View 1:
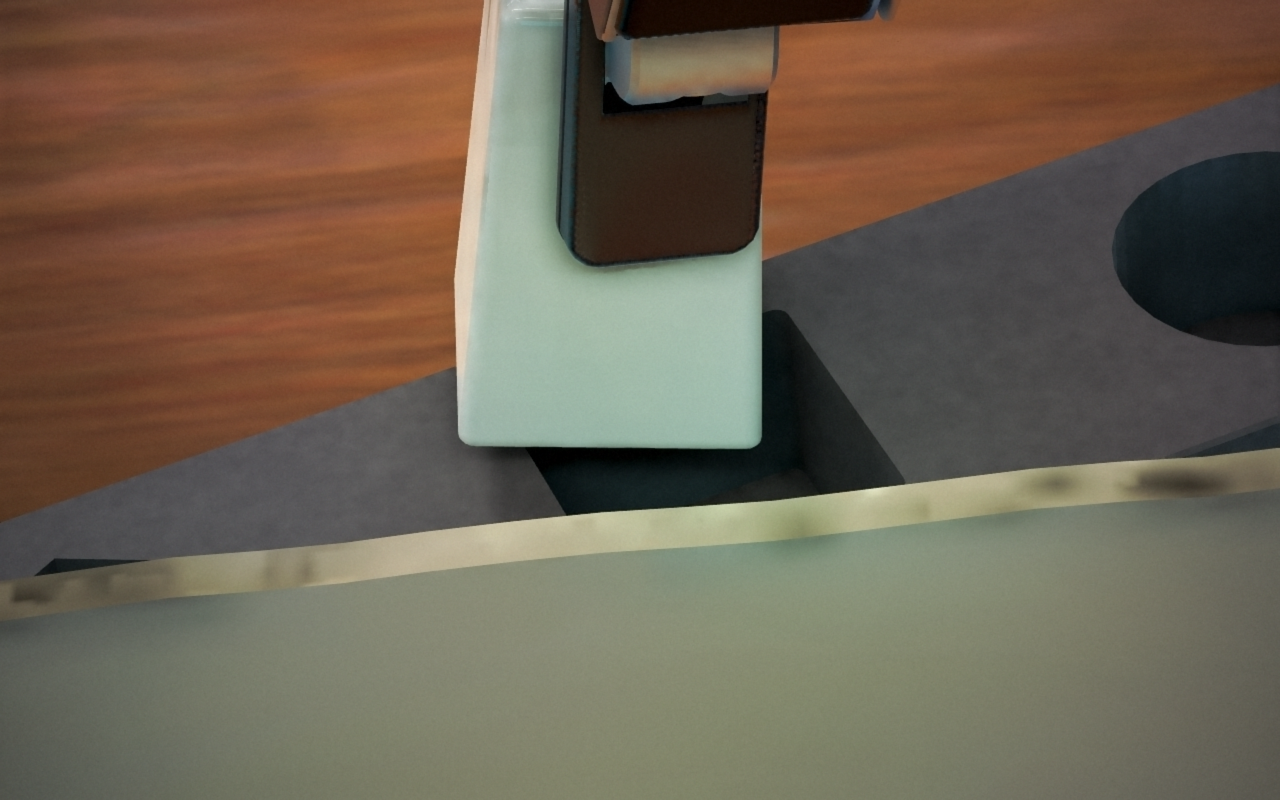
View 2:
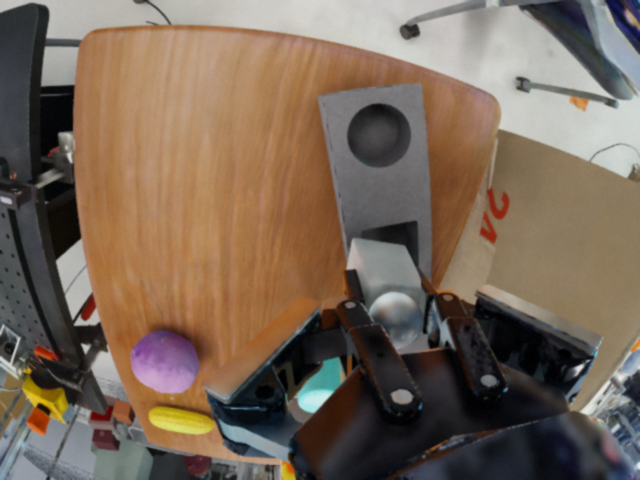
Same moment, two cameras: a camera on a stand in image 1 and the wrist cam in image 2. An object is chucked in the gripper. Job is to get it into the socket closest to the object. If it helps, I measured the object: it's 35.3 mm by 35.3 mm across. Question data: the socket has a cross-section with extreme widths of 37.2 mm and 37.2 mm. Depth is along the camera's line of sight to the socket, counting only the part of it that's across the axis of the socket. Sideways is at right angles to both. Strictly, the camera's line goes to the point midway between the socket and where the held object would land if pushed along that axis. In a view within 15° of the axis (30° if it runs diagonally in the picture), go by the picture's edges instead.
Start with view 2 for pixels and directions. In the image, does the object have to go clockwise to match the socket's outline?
No.
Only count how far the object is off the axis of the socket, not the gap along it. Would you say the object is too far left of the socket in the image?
Yes
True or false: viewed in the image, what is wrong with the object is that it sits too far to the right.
False
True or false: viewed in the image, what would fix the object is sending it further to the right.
True
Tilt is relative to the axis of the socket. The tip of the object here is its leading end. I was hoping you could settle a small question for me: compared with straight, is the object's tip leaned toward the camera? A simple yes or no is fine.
No
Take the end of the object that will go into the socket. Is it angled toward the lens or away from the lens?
Away from the lens
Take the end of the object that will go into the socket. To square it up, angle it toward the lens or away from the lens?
Toward the lens
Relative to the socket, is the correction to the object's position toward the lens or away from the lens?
Toward the lens
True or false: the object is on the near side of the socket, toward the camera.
False
